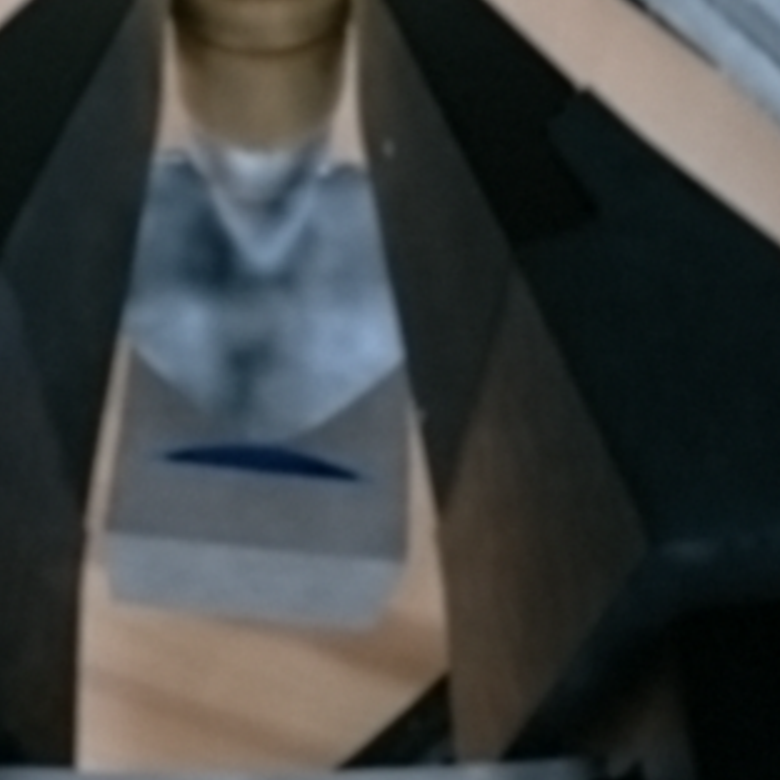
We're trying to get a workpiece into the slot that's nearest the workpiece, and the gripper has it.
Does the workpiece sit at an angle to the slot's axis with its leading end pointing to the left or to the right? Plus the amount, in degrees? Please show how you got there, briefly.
Leading end at [265, 440]
50 mm back along its center line: [263, 263]
If it were straight, that would be at [300, 267]
The difference has a component of 37.0 px to the left
At about 8.22 px/mm, that's 37.0 / 8.22 = 4.5 mm
Its back end leans asin(4.5 / 50) = 5° that way, so its leading end points to the right
=> Right, 5°
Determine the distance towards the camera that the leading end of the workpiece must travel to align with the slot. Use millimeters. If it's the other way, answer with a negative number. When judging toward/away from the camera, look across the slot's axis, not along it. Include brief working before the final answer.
Leading end at [265, 440], slot at [262, 459]
Gap along the axis ≈ 14.3 mm
Pushed straight in, it lands at [258, 476]
Its miss has a component of 17.0 px nearer to the camera
Scale that way ≈ 5.45 px/mm
Offset = 17.0 / 5.45 = 3.1 mm
=> -3.1
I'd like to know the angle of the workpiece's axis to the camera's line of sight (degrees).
25°
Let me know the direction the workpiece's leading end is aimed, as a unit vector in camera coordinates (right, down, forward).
[-0.08, 0.64, 0.76]
